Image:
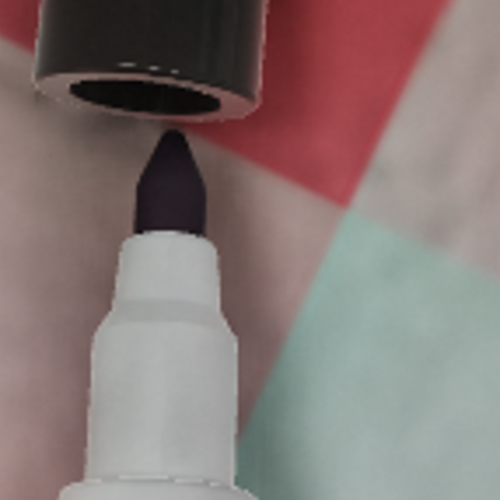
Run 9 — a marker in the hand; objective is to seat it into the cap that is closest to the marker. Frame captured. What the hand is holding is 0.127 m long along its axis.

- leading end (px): (173, 132)
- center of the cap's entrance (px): (145, 97)
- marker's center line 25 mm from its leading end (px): (160, 478)
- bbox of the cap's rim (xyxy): [70, 79, 220, 114]
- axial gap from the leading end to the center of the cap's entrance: 2 mm
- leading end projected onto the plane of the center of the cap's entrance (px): (176, 100)

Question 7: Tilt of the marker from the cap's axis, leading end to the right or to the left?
left

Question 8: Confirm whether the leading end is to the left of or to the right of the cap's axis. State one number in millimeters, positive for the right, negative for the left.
2

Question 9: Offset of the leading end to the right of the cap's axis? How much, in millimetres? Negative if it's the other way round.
2

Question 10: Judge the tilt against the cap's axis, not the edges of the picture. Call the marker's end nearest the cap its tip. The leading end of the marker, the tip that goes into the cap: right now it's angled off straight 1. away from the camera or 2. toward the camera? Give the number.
1

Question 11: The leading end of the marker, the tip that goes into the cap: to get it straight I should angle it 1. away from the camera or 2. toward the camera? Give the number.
2
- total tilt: 10°
